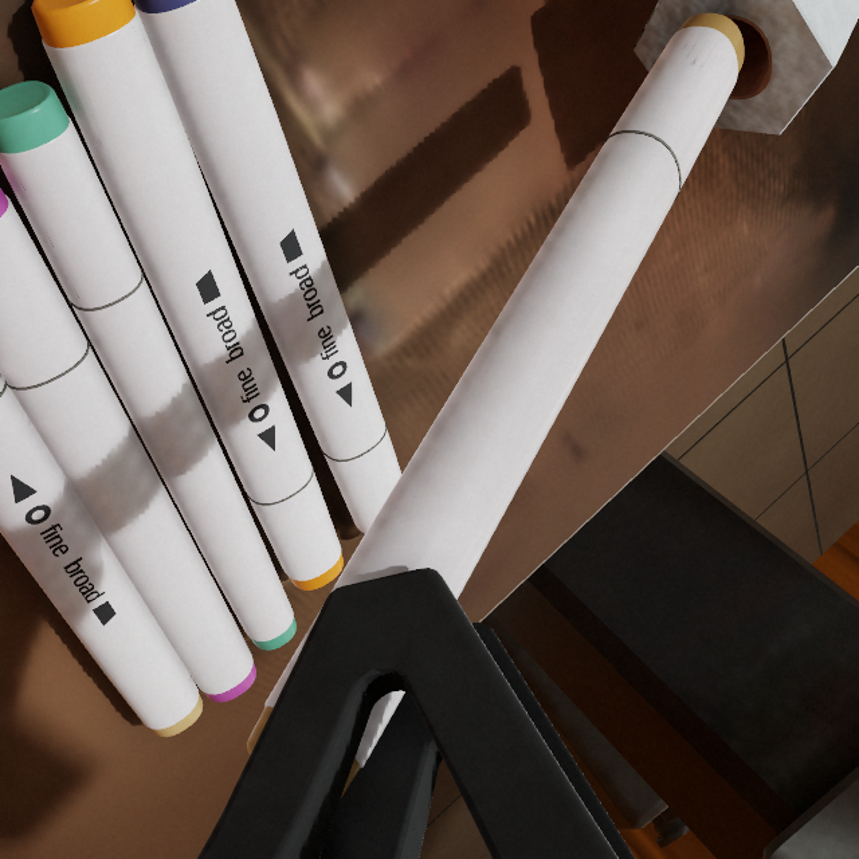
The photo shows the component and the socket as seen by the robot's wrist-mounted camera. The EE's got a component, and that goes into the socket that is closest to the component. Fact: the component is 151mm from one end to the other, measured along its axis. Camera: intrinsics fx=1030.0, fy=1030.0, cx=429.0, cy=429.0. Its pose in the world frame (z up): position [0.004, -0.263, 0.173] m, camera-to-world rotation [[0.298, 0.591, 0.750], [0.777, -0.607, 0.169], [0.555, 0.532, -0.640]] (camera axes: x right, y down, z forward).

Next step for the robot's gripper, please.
Shift the component 3.9 mm to the right and 5.2 mm away from the viewer. Then guide it straight in.
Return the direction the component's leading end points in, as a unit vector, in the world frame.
[0.02, 0.90, -0.43]
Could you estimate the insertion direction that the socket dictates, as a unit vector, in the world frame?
[0.01, 0.90, -0.43]
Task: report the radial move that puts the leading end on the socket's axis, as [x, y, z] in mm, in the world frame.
[6.4, 0.3, 0.7]
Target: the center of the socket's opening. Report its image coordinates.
[728, 58]
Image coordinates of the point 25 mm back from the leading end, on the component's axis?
[664, 129]
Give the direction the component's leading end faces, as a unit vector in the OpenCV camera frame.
[0.47, -0.76, 0.45]
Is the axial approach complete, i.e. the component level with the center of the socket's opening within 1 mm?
no
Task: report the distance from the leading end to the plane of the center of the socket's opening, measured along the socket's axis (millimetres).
5.0
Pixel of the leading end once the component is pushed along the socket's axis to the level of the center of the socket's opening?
[722, 29]
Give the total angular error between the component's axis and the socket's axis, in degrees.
1
